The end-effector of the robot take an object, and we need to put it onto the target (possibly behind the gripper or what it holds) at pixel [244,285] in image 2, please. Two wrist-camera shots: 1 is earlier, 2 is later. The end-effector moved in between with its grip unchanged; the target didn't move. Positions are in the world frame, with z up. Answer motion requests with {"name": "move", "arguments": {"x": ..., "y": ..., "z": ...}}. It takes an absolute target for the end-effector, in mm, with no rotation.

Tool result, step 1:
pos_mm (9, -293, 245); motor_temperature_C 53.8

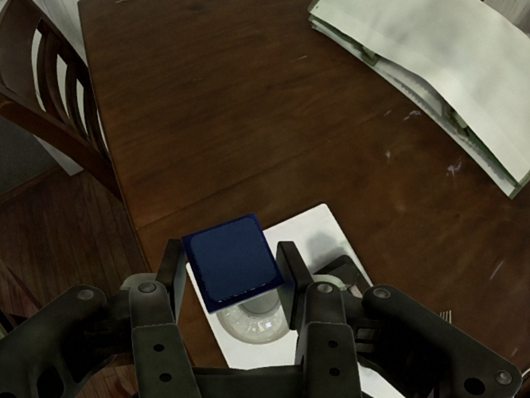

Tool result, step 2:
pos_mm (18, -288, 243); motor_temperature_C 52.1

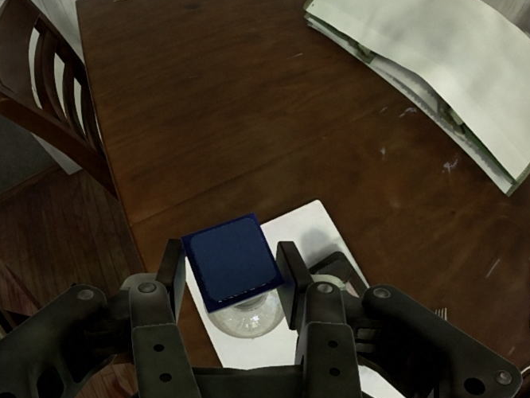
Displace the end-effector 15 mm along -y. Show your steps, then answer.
Now at (18, -288, 243)
Move by (0, -15, 0)
x: 18 + 0 = 18
y: -288 - 15 = -303
z: 243 + 0 = 243
So: {"name": "move", "arguments": {"x": 18, "y": -303, "z": 243}}
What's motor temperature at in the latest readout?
52.1 C
